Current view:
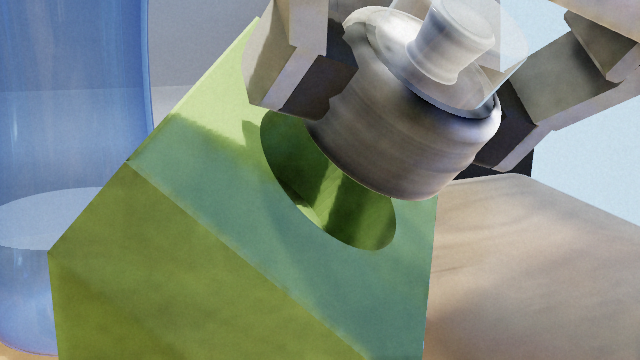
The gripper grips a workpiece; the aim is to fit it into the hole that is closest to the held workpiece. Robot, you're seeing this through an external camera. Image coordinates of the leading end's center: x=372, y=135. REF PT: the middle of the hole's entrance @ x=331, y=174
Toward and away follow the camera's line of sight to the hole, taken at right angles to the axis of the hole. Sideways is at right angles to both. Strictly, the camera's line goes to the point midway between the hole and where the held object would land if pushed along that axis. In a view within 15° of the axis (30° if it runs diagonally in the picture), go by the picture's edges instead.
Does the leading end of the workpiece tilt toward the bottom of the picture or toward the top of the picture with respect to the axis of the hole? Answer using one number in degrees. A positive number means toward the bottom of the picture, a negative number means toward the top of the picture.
8
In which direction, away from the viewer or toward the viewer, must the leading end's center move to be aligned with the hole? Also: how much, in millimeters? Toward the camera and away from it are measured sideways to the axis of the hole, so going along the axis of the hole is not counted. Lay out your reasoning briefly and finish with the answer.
Leading end at x=372, y=135, hole at x=331, y=174
Gap along the axis ≈ 13.0 mm
Pushed straight in, it lands at x=334, y=170
Its miss has a component of 5.8 px away from the viewer
Scale that way ≈ 1.96 px/mm
Offset = 5.8 / 1.96 = 3.0 mm
So: 3.0 mm toward
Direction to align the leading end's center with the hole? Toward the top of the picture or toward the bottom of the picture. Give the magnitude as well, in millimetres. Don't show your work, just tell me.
0.3 mm down
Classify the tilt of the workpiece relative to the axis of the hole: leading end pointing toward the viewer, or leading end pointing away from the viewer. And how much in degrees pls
8° away
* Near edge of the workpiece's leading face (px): x=336, y=170
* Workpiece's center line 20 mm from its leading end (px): x=422, y=71
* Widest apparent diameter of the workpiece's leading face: 174 px
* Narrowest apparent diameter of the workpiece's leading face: 89 px
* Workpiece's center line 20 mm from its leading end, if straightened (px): x=435, y=78
